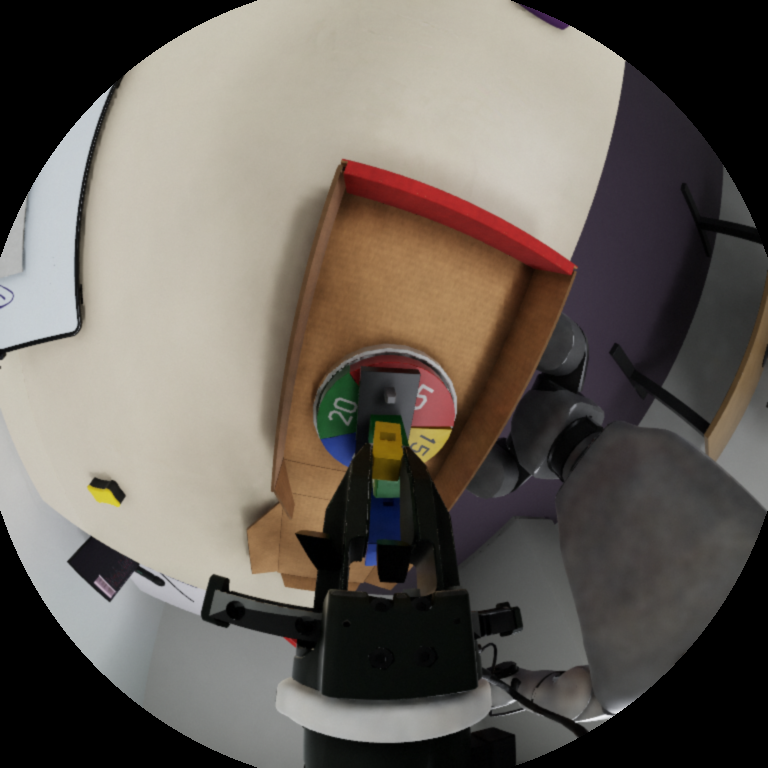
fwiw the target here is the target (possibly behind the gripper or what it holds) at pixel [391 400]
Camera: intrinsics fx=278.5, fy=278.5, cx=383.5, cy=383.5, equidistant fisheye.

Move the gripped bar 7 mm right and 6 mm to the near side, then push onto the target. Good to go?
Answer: No. Tilt the gripped bar's tail end 4° right and 13° to the far side, pivoting on its leading end. Then make that move, and guide it straight on.
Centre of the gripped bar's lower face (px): [386, 433]
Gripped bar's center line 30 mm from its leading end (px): [386, 459]
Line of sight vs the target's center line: 31°
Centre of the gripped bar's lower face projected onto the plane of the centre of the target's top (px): [382, 410]
